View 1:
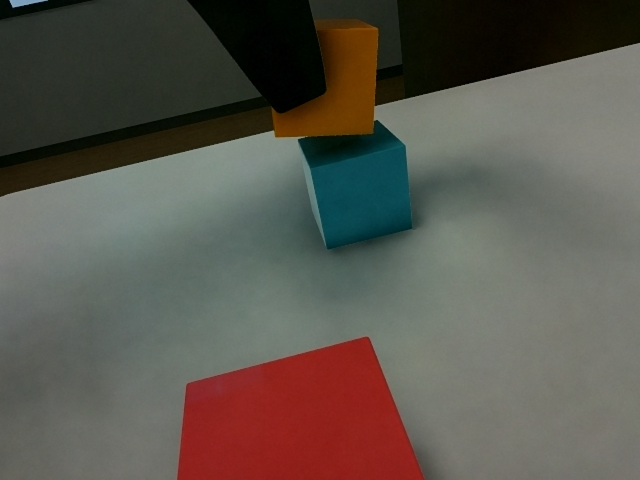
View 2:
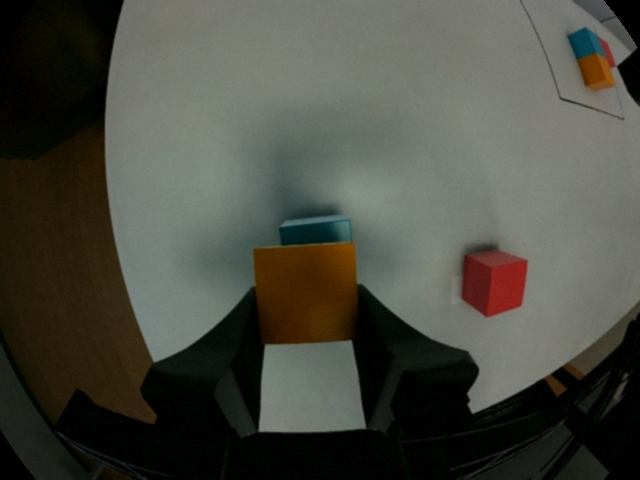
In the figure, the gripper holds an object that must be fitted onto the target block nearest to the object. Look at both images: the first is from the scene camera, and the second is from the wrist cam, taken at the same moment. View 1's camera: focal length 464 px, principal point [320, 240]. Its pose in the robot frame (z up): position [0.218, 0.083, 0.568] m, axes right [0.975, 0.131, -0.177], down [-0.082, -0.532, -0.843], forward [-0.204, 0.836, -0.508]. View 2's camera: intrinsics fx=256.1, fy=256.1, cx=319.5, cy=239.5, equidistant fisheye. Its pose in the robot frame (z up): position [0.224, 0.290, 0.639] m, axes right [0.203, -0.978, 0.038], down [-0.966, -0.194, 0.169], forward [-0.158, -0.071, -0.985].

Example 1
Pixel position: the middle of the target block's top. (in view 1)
[347, 141]

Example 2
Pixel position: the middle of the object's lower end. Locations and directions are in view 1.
[318, 122]

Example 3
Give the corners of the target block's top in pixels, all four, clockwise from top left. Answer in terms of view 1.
[296, 138], [378, 118], [406, 144], [309, 168]

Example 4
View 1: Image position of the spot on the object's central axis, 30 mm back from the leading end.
[318, 50]

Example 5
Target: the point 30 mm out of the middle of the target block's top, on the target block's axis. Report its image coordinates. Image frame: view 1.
[336, 71]

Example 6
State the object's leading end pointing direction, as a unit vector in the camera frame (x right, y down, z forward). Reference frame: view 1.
[0.00, 0.87, 0.50]

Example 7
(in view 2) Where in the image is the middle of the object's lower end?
[308, 281]

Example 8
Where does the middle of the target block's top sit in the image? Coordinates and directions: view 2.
[318, 258]

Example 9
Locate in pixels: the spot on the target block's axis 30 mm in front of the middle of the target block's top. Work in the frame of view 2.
[320, 273]

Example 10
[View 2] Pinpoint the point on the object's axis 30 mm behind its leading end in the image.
[307, 291]

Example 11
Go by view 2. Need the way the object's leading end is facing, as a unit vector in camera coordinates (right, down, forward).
[-0.03, 0.01, 1.00]

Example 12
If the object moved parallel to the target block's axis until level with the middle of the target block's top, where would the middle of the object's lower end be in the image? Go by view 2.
[308, 276]

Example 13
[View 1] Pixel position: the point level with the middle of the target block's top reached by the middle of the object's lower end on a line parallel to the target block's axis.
[322, 141]

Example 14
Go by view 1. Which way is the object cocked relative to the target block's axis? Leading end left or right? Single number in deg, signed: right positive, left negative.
-10

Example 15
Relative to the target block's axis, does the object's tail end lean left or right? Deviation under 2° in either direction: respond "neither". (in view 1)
right

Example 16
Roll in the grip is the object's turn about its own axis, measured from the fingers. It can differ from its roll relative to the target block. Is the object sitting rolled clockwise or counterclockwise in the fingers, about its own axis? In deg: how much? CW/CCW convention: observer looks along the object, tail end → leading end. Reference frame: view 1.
counterclockwise, 3°

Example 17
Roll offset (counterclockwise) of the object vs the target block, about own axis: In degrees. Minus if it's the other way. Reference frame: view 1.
-3

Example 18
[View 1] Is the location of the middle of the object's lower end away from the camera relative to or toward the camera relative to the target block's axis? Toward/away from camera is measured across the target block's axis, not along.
away

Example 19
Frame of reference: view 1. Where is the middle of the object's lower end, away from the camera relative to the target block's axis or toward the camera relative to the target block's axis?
away

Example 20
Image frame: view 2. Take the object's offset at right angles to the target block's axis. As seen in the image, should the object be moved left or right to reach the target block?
Right

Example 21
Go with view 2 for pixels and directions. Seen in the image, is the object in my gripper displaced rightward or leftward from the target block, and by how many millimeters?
Leftward, 6.1 mm

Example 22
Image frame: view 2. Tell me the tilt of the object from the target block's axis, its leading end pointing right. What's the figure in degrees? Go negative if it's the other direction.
0
